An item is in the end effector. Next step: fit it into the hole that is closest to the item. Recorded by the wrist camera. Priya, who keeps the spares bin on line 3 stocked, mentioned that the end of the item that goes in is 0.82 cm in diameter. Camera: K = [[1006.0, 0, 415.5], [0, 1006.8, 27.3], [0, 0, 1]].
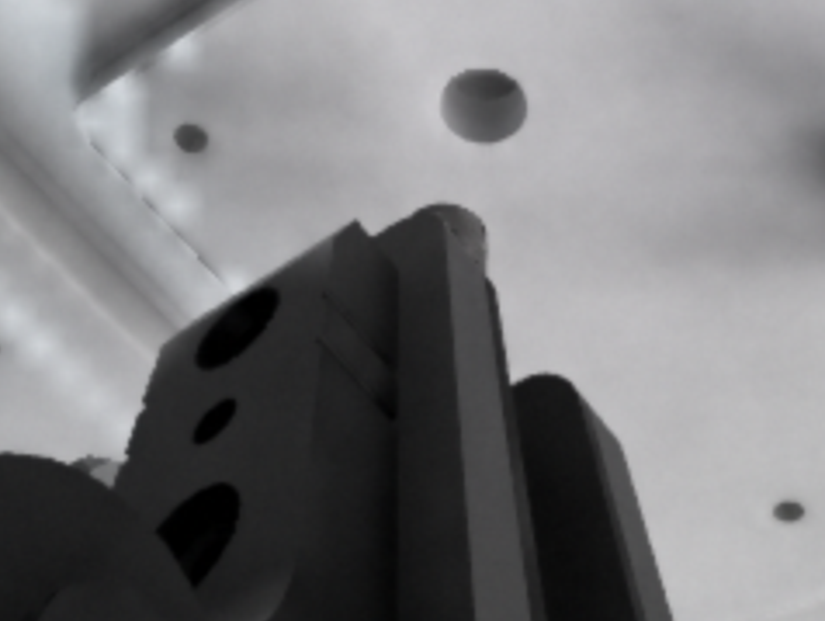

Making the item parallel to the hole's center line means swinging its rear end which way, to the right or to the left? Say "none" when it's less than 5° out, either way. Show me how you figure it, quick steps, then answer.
Leading end at (443, 238)
10 mm back along its center line: (437, 310)
If it were straight, that would be at (434, 312)
The difference has a component of 2.4 px to the right
At about 11.72 px/mm, that's 2.4 / 11.72 = 0.2 mm
Its rear end leans asin(0.2 / 10) = 1° that way, so its leading end points to the left
So: none

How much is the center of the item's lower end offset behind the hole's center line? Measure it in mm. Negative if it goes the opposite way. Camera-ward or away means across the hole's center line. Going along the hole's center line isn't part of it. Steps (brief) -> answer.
Leading end at (443, 238), hole at (482, 107)
Gap along the axis ≈ 13.8 mm
Pushed straight in, it lands at (454, 155)
Its miss has a component of 51.1 px away from the viewer
Scale that way ≈ 8.04 px/mm
Offset = 51.1 / 8.04 = 6.4 mm
So: 6.4

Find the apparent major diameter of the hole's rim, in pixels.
86 px

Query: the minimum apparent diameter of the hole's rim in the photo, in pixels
73 px

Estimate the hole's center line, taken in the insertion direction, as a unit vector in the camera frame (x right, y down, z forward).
[0.10, -0.45, 0.89]

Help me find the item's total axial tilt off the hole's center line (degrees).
2°
